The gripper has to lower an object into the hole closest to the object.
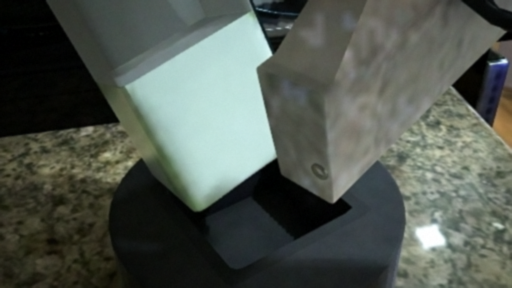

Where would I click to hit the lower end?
x=226, y=157
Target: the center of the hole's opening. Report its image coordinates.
x=256, y=198
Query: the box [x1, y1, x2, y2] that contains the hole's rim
[163, 142, 354, 272]
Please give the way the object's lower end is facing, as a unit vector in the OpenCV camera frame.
[0.40, 0.80, 0.44]
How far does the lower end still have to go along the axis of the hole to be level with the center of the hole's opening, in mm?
22 mm
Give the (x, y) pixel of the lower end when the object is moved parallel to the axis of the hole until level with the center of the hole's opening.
x=228, y=186
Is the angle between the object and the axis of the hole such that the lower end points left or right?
right
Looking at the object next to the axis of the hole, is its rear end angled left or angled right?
left
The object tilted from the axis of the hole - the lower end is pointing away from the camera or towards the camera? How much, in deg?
towards, 9°
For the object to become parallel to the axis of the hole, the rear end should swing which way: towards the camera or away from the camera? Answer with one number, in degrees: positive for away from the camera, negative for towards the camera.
-9
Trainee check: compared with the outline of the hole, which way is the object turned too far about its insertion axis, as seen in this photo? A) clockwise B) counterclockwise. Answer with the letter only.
A
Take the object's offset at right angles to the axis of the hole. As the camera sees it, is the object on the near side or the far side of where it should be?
the far side
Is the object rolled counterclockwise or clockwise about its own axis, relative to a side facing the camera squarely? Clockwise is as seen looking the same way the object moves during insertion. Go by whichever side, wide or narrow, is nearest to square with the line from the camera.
counterclockwise
